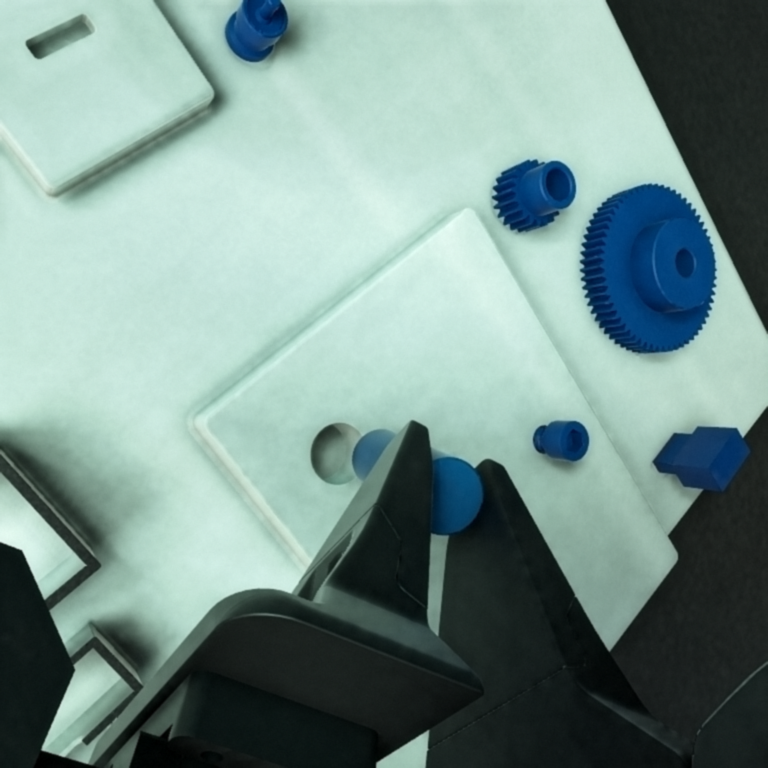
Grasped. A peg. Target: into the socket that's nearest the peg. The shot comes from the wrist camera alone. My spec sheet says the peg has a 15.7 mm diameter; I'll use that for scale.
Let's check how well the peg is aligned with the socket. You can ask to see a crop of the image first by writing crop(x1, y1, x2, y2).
crop(260, 310, 590, 640)
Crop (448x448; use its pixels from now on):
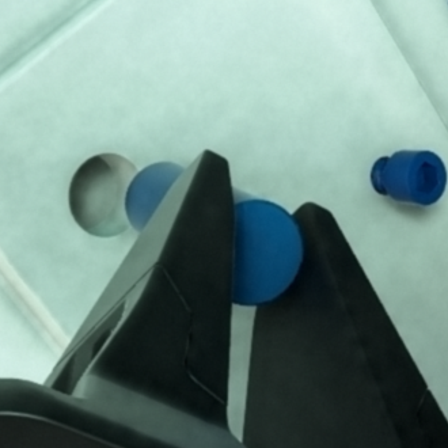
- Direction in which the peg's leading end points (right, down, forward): [-0.28, -0.05, 0.96]
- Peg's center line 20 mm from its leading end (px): (194, 219)
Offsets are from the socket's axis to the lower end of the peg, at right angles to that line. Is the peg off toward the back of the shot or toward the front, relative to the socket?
Toward the back
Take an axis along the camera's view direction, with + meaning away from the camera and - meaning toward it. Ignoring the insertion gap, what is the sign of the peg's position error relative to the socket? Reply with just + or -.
+
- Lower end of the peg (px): (163, 201)
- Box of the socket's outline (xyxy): [69, 154, 144, 236]
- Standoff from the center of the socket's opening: 11.7 mm
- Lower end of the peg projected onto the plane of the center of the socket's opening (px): (136, 197)
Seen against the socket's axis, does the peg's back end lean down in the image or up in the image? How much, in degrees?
Down, 6 degrees
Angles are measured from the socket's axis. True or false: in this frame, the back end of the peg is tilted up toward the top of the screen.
False
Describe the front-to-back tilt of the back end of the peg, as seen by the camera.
Leaning toward the camera
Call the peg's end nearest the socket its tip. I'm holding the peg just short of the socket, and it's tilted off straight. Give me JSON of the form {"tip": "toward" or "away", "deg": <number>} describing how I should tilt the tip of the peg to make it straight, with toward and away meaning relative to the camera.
{"tip": "toward", "deg": 11}
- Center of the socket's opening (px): (108, 195)
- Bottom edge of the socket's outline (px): (101, 236)
